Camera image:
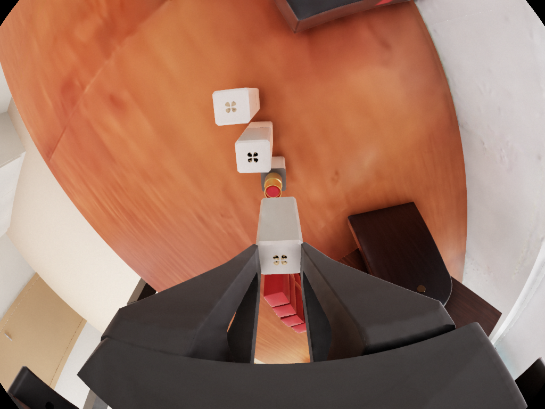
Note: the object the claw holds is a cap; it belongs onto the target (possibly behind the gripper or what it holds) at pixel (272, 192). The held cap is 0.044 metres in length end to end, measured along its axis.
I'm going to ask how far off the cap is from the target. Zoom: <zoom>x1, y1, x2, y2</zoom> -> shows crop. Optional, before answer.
<zoom>210, 120, 350, 260</zoom>
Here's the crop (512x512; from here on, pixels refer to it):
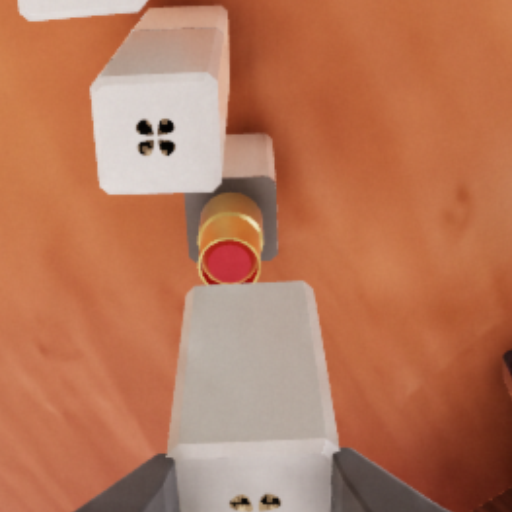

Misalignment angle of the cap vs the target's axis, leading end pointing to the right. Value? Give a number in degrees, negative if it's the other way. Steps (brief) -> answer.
Leading end at [251, 338]
30 mm back along its center line: [254, 446]
If it were straight, that would be at [252, 449]
The difference has a component of 1.4 px to the right
At about 7.06 px/mm, that's 1.4 / 7.06 = 0.2 mm
Its rear end leans asin(0.2 / 30) = 0° that way
Final answer: 0

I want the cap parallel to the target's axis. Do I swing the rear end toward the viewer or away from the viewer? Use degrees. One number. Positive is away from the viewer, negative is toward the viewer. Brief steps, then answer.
If it were straight, the cap would be seen about 32° from end-on
It's seen about 31° from end-on
Its rear end leans 32 - 31 = 1° toward the viewer, so its leading end points away from the viewer
Final answer: +1

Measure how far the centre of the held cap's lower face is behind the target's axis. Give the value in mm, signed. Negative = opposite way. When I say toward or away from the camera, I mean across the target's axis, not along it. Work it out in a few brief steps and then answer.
Leading end at [251, 338], target at [229, 266]
Gap along the axis ≈ 32.3 mm
Pushed straight on, it lands at [251, 256]
Its miss has a component of 10.1 px toward the viewer
Scale that way ≈ 4.32 px/mm
Offset = 10.1 / 4.32 = 2.3 mm
Final answer: -2.3

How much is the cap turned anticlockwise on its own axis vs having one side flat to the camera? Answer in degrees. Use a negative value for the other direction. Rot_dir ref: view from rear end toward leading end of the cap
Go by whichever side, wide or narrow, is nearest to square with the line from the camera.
+1

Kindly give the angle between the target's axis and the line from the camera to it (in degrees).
27

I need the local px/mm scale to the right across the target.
4.8

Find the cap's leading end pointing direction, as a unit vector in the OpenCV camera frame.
[0.01, -0.48, 0.88]

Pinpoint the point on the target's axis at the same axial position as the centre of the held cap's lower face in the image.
[225, 349]
